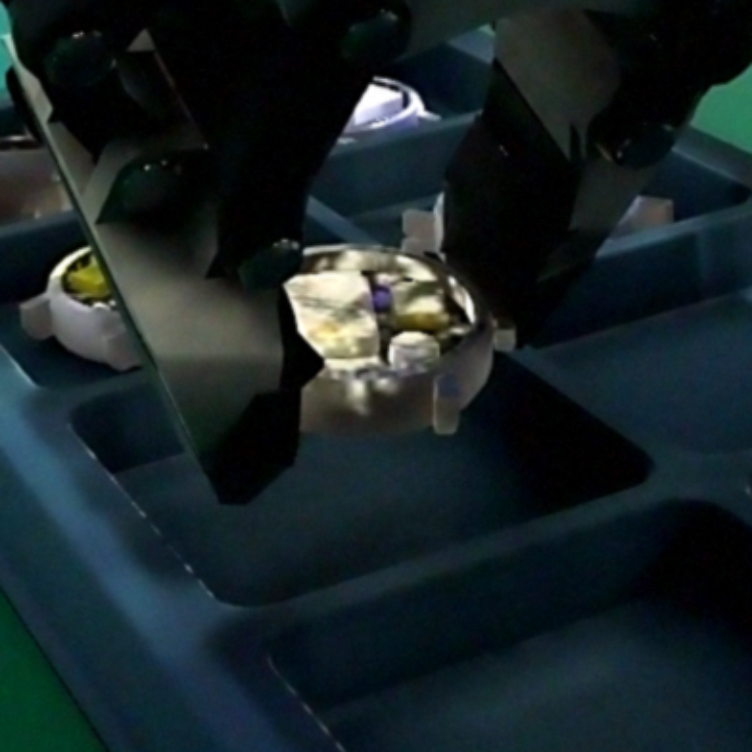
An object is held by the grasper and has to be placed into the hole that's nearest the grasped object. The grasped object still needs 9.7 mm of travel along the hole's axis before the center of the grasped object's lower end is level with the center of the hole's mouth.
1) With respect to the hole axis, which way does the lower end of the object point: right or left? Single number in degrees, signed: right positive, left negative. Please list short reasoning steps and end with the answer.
Lower end at (353, 368)
10 mm back along its center line: (355, 305)
If it were straight, that would be at (349, 302)
The difference has a component of 5.6 px right
At about 7.44 px/mm, that's 5.6 / 7.44 = 0.8 mm
Its rear end leans asin(0.8 / 10) = 5° that way, so its lower end points left
Answer: -5
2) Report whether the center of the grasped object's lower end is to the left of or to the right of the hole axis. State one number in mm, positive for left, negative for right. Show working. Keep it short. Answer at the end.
Lower end at (353, 368), hole at (345, 438)
Gap along the axis ≈ 9.7 mm
Pushed straight in, it lands at (357, 430)
Its miss has a component of 12.7 px right
Scale that way ≈ 7.25 px/mm
Offset = 12.7 / 7.25 = 1.8 mm
Answer: -1.8
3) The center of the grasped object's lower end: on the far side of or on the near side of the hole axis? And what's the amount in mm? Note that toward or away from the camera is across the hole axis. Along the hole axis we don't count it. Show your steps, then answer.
Lower end at (353, 368), hole at (345, 438)
Gap along the axis ≈ 9.7 mm
Pushed straight in, it lands at (357, 430)
Its miss has a component of 7.3 px to the far side
Scale that way ≈ 3.53 px/mm
Offset = 7.3 / 3.53 = 2.1 mm
Answer: far side, 2.1 mm
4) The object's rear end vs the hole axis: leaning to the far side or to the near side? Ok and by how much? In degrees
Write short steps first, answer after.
If it were straight, the object would be seen about 63° from end-on
It's seen about 58° from end-on
Its rear end leans 63 - 58 = 5° to the near side, so its lower end points to the far side
Answer: near side, 5 degrees
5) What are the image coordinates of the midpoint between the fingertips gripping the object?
(321, 338)
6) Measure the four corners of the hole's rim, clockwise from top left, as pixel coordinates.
(55, 408), (432, 303), (671, 473), (231, 616)
